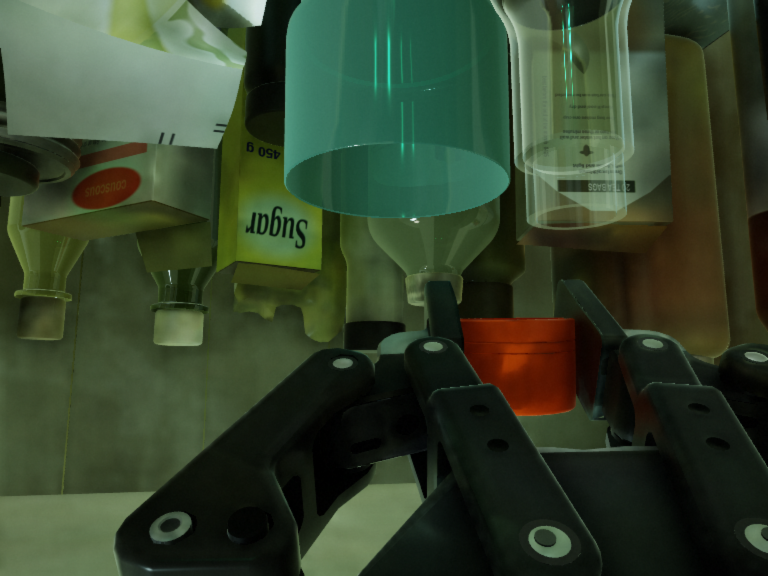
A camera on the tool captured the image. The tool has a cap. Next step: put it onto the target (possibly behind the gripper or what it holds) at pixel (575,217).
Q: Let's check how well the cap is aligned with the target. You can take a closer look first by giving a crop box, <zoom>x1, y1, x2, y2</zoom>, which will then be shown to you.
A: <zoom>280, 120, 710, 550</zoom>
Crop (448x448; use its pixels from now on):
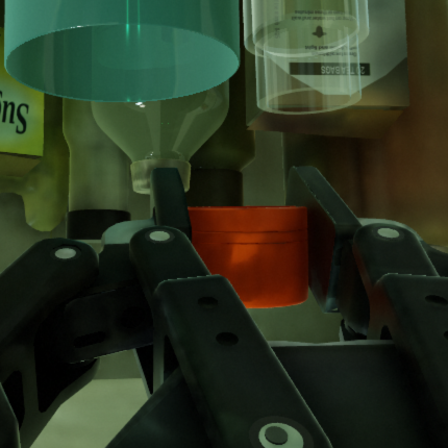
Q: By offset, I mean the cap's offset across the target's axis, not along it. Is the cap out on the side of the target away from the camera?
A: No
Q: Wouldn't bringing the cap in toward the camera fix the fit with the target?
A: No
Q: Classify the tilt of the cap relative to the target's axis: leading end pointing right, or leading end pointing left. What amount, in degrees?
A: Right, 1°
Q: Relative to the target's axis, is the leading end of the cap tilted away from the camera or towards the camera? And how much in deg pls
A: Towards, 7°
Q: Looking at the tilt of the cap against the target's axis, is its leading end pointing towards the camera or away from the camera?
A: Towards
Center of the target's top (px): (308, 101)
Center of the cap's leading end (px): (240, 207)
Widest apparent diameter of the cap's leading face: 130 px
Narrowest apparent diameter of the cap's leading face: 2 px
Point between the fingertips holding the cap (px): (230, 200)
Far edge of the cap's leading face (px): (243, 206)
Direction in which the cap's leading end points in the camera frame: [-0.01, -1.00, 0.04]
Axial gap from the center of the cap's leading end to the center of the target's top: 28.2 mm
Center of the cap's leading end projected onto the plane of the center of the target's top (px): (237, 97)
